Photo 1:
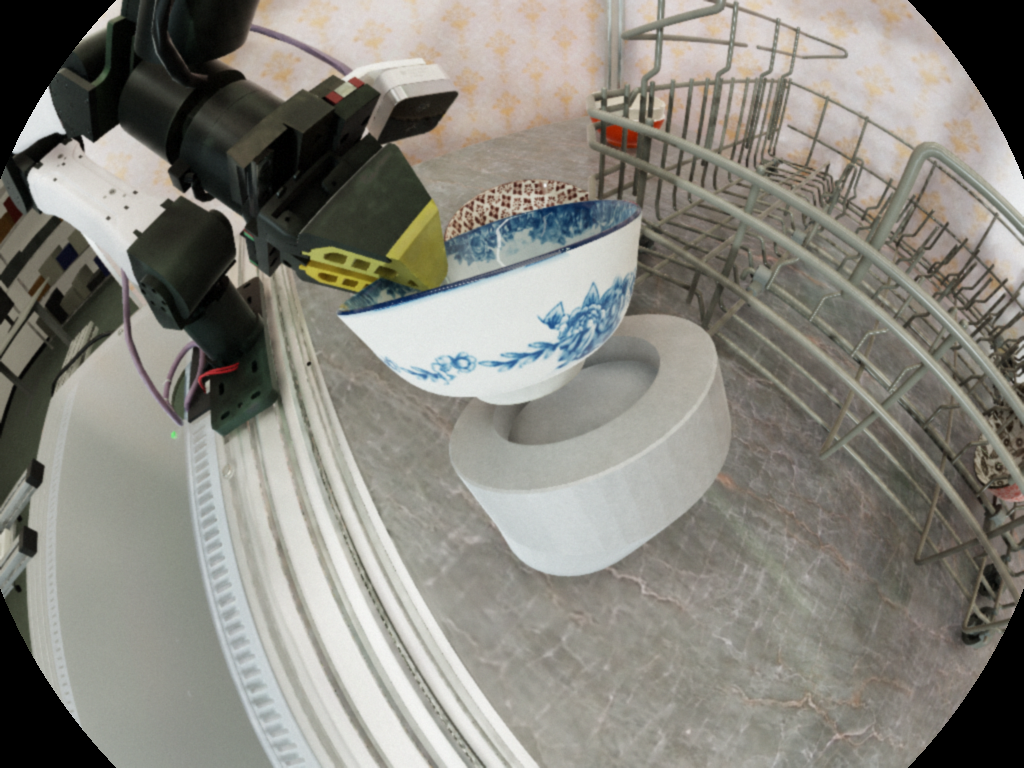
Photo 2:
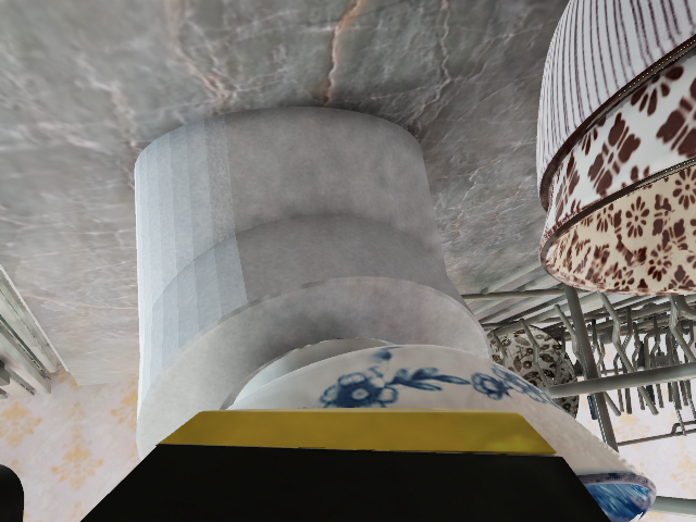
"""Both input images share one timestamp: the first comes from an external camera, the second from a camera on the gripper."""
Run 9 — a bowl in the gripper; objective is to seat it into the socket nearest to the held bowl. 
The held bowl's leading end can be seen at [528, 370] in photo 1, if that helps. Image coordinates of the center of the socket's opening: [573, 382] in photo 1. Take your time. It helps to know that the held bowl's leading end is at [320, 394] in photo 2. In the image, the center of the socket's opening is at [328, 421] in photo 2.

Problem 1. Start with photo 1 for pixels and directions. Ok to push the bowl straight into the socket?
Not yet. Swing the bowl's back end 8° left and 5° farther from the camera, pivoting on its leading end. Move the bowl 14 mm right and 16 mm closer to the camera. Then push it straight in.
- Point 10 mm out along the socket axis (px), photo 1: [562, 361]
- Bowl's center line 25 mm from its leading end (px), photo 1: [509, 316]
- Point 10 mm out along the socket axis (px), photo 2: [335, 448]
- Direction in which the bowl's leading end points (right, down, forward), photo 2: [-0.32, -0.68, 0.66]
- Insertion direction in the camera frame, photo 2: [-0.26, -0.57, 0.78]
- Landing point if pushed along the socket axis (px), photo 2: [315, 377]
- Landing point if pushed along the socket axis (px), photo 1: [534, 382]

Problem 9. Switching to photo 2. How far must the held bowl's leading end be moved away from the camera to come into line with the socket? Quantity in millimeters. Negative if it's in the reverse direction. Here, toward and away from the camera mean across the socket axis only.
21
